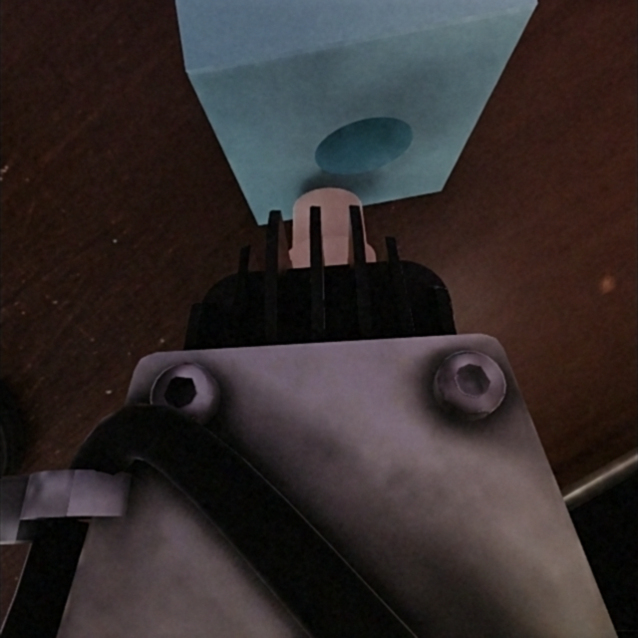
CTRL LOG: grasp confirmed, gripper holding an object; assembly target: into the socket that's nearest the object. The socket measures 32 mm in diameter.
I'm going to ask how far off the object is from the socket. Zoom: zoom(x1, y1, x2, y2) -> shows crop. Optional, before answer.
zoom(180, 70, 420, 310)
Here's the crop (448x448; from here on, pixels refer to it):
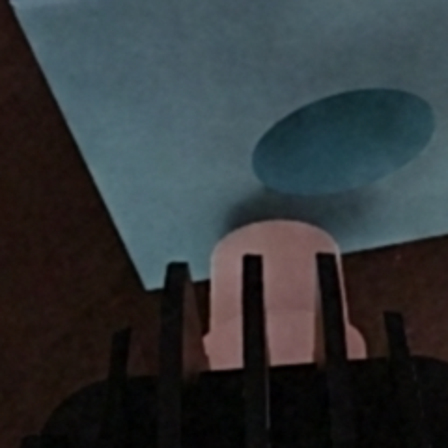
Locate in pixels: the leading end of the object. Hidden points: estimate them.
(275, 254)
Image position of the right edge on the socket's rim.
(436, 124)
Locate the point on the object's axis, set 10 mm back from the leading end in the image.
(277, 300)
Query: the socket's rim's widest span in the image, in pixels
191
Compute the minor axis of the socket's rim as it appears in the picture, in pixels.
95
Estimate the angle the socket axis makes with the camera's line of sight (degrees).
61
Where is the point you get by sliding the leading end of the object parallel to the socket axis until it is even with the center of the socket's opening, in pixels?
(266, 212)
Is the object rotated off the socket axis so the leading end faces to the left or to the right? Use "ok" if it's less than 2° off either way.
Right
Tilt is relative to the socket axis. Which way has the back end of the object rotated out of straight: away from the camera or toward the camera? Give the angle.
Toward the camera, 10°
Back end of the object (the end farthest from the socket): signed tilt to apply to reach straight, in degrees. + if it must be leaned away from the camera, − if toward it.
10°
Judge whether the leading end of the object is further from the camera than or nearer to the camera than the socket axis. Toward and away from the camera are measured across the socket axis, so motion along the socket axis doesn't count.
Further
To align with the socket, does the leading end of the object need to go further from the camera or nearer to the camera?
Nearer
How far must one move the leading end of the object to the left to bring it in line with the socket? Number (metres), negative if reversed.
-0.0159
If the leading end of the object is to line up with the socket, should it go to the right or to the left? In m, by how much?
0.0159 m right
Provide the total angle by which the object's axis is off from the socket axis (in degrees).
11
